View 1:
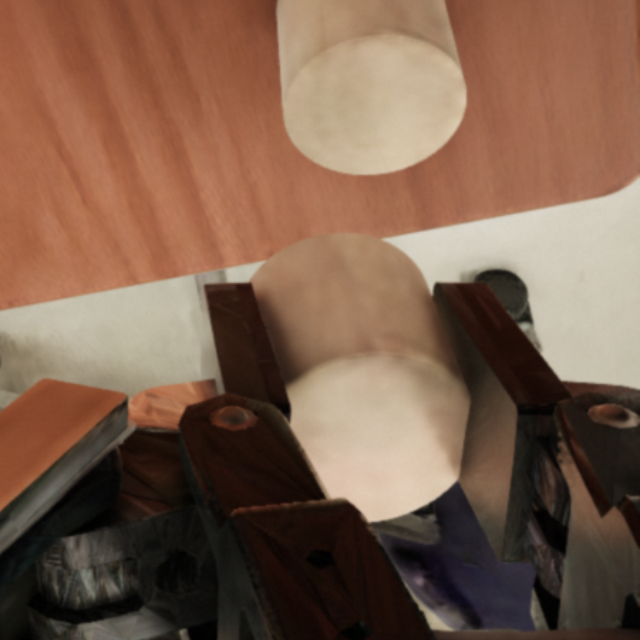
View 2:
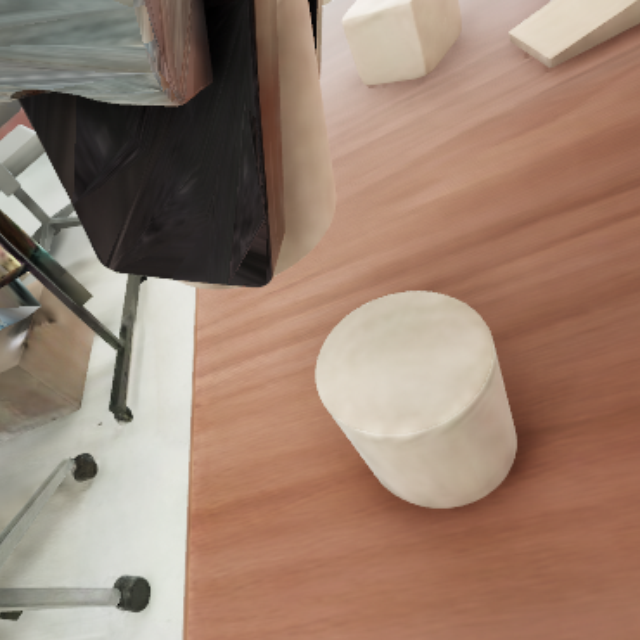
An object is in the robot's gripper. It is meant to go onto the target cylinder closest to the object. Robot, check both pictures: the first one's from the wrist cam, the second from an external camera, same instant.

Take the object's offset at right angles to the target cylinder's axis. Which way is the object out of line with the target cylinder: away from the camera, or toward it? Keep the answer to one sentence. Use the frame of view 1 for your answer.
It is out of line away from the camera.

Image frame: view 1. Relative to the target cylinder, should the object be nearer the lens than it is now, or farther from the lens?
Nearer

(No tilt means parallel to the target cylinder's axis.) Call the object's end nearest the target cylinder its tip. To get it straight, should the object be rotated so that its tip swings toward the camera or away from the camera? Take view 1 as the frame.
Toward the camera

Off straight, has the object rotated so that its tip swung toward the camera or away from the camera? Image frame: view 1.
Away from the camera

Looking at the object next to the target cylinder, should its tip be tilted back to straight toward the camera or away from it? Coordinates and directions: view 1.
Its tip should be tilted back toward the camera.

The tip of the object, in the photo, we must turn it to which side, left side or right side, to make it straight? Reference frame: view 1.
right

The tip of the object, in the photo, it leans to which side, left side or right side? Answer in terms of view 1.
left

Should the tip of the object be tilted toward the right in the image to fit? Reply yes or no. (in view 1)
yes

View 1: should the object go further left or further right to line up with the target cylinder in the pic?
further right

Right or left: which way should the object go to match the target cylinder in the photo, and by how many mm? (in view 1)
Right, 10.6 mm

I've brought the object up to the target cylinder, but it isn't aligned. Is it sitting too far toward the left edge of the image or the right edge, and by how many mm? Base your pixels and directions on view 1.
The left edge, 10.6 mm
